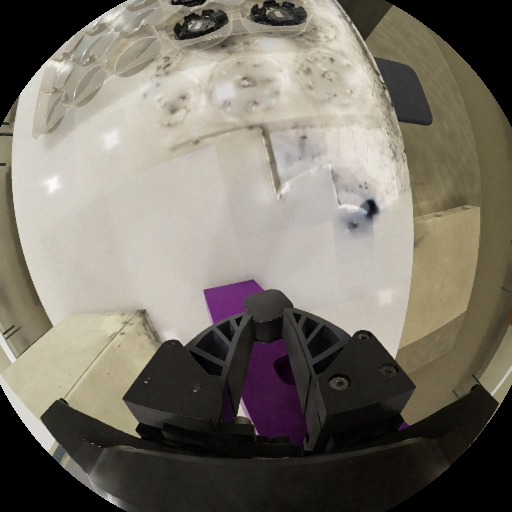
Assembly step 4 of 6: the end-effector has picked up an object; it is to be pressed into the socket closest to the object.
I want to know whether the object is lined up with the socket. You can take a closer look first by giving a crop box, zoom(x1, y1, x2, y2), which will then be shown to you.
zoom(200, 280, 370, 450)
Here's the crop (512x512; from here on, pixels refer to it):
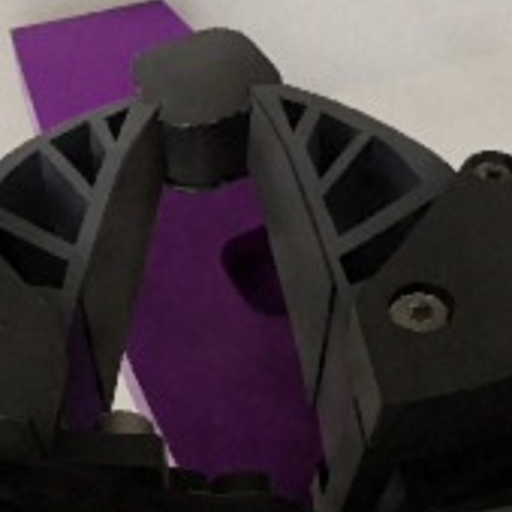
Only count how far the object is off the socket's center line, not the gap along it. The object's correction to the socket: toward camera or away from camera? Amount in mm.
Toward camera, 12.5 mm.
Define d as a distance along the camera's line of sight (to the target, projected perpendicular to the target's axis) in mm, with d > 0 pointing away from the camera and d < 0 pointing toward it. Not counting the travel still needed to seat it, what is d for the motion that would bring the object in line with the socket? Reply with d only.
-12.5
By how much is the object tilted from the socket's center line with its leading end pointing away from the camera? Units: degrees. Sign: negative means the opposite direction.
9
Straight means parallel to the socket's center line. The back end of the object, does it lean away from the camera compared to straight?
No
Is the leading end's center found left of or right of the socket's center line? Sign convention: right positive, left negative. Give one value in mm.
-18.4
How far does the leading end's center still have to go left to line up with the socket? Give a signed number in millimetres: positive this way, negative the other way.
-18.4
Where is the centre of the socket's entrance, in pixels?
(288, 262)
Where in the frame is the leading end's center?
(207, 143)
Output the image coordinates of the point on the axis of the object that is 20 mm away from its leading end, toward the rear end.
(204, 75)
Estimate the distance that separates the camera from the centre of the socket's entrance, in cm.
14.3 cm
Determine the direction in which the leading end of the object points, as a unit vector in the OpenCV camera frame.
[0.07, 0.90, 0.44]
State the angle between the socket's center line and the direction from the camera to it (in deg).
41°
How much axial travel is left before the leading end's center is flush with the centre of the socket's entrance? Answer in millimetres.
26.5 mm
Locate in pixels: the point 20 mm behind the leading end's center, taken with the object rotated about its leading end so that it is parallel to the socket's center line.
(203, 66)
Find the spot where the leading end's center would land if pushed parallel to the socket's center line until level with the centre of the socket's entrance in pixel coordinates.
(211, 225)
